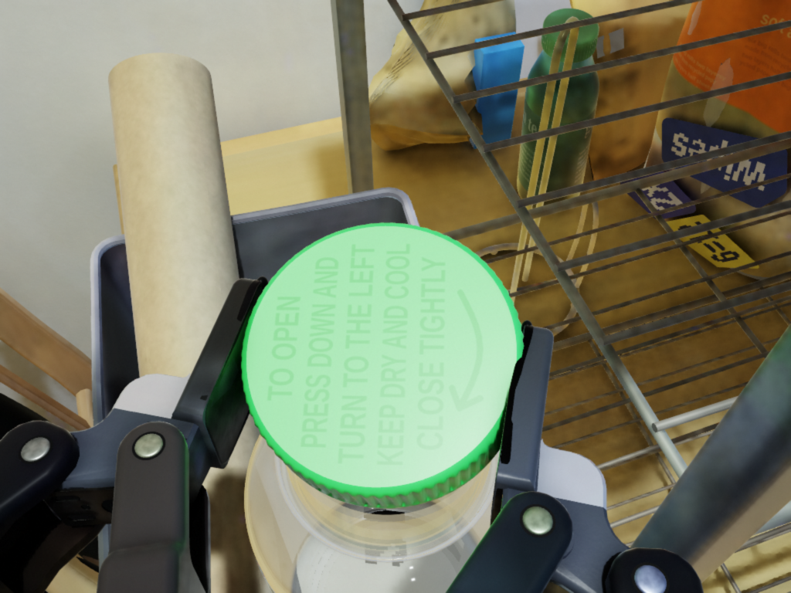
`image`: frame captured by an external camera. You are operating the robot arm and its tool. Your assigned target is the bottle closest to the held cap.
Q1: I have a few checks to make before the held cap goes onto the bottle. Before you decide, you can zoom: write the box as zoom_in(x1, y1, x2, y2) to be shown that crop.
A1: zoom_in(170, 163, 600, 593)
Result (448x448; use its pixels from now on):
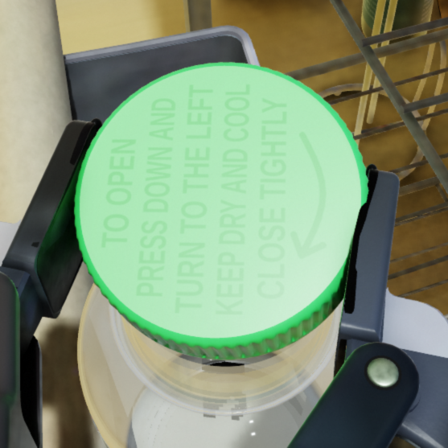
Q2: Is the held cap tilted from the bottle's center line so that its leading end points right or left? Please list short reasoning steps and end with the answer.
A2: Leading end at (227, 216)
10 mm back along its center line: (222, 202)
If it were straight, that would be at (226, 190)
The difference has a component of 4.7 px left
At about 4.95 px/mm, that's 4.7 / 4.95 = 0.9 mm
Its top leans asin(0.9 / 10) = 5° that way, so its leading end points right
Answer: Right
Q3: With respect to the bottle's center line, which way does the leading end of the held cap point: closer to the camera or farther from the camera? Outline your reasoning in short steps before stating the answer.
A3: Leading end at (227, 216)
10 mm back along its center line: (222, 202)
If it were straight, that would be at (226, 190)
The difference has a component of 11.3 px closer to the camera
At about 4.18 px/mm, that's 11.3 / 4.18 = 2.7 mm
Its top leans asin(2.7 / 10) = 16° that way, so its leading end points farther from the camera
Answer: Farther
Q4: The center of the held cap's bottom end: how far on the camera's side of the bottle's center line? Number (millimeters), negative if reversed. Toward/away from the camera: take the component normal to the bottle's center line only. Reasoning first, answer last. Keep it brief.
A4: Leading end at (227, 216), bottle at (226, 260)
Gap along the axis ≈ 9.2 mm
Pushed straight on, it lands at (227, 237)
Its miss has a component of 23.1 px farther from the camera
Scale that way ≈ 4.01 px/mm
Offset = 23.1 / 4.01 = 5.8 mm
Answer: -5.8
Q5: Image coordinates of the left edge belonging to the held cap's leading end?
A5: (90, 224)
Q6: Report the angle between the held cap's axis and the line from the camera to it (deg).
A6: 16°
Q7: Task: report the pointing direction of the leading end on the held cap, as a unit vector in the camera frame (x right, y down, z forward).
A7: [0.09, 0.36, 0.93]
